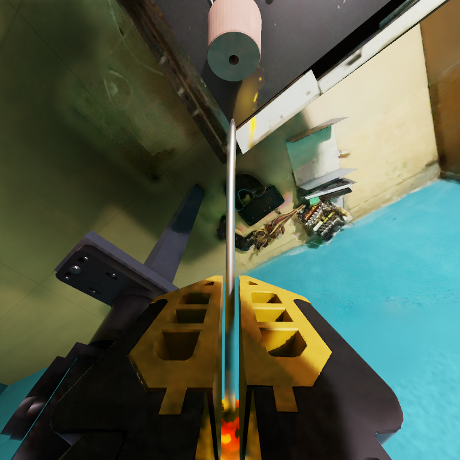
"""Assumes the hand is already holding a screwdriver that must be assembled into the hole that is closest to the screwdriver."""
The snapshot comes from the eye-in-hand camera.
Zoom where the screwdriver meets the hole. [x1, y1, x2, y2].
[150, 10, 320, 180]
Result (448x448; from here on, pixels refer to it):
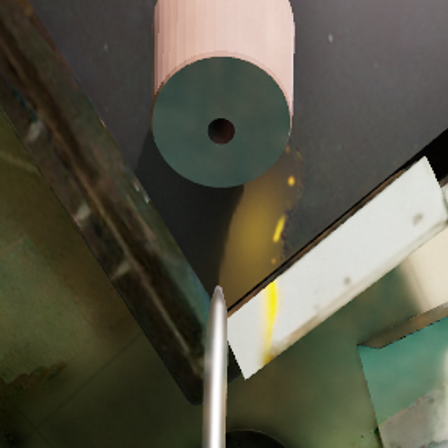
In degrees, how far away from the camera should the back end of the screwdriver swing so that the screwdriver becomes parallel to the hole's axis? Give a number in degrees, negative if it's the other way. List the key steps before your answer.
If it were straight, the screwdriver would be seen about 60° from end-on
It's seen about 52° from end-on
Its back end leans 60 - 52 = 8° closer to the camera, so its leading end points farther from the camera
=> 8
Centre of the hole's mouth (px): (221, 131)
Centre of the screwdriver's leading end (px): (218, 288)
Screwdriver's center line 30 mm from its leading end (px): (216, 420)
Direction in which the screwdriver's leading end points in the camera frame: [0.01, -1.00, 0.10]
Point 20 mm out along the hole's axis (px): (219, 228)
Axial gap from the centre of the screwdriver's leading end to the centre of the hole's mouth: 32.6 mm
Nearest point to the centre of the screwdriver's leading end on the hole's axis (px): (218, 288)
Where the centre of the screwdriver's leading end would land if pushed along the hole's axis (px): (220, 132)
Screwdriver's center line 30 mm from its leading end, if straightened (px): (215, 427)
